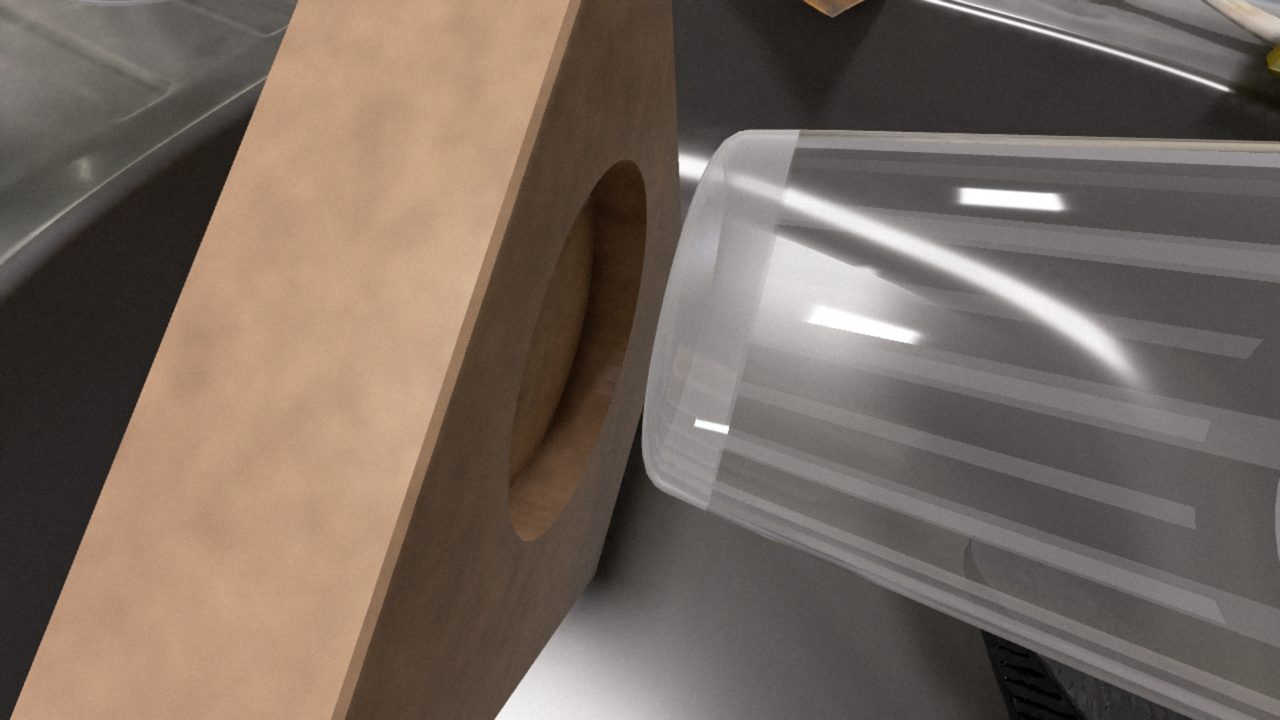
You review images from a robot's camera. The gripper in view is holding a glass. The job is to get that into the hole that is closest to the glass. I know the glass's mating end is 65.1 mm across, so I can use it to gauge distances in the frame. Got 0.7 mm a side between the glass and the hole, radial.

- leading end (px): [688, 314]
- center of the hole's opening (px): [594, 353]
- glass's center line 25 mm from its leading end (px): [828, 345]
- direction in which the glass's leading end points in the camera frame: [-0.95, -0.24, 0.21]
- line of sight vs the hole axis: 77°
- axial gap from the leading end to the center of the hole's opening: 0.0144 m
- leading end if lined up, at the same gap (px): [670, 374]
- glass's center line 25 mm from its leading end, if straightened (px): [825, 349]
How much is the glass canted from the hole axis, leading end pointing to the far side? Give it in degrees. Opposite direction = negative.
4
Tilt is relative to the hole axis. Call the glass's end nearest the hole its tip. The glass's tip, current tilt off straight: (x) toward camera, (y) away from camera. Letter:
y
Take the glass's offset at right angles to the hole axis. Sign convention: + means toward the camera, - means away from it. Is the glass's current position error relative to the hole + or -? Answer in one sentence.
The error is -.
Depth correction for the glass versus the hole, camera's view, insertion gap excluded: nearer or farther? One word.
nearer
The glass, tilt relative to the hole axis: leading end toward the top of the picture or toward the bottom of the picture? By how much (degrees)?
1° down
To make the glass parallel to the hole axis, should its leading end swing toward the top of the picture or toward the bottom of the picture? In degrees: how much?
1° up
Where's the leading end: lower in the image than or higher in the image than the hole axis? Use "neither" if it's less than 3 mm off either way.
higher
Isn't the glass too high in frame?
Yes
